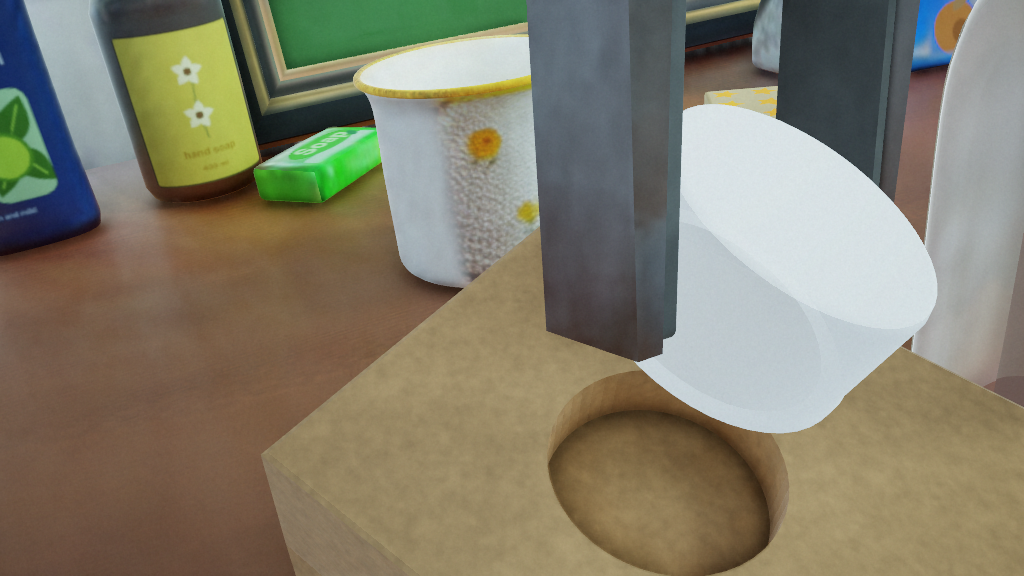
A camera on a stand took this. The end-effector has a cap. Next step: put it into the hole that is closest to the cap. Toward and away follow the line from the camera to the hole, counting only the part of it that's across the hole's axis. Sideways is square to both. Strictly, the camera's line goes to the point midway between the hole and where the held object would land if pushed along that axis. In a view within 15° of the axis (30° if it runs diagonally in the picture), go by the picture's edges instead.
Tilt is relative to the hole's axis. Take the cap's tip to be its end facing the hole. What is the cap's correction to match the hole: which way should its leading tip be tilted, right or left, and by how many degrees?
Right, 19 degrees
